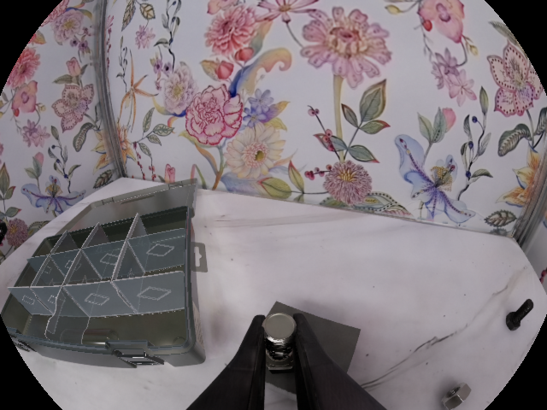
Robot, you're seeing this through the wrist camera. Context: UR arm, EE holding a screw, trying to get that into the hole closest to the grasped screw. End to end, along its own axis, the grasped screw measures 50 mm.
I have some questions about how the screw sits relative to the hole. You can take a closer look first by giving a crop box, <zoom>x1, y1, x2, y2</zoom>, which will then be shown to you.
<zoom>240, 300, 340, 400</zoom>
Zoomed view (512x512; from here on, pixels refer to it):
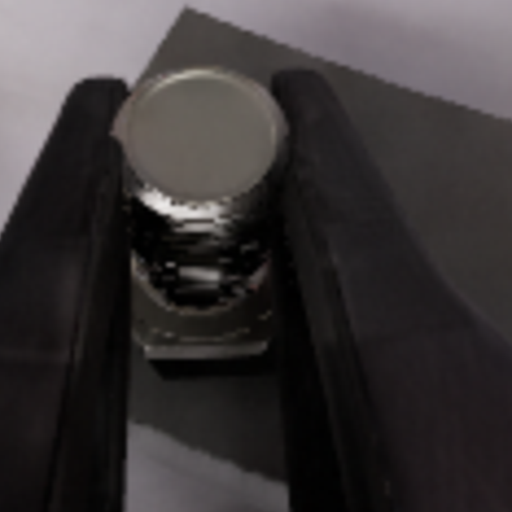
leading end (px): (200, 273)
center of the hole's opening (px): (220, 282)
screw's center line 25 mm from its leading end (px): (200, 218)
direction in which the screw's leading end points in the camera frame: [0.02, 0.83, 0.56]
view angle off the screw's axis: 14°
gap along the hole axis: 4.3 mm
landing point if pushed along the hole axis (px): (200, 283)
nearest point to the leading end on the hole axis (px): (220, 273)
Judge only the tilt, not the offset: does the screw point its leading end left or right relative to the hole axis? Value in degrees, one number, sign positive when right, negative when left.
-1
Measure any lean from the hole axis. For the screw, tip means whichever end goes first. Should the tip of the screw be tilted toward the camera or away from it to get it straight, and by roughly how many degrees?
Toward the camera, 4°
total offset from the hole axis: 2.4 mm
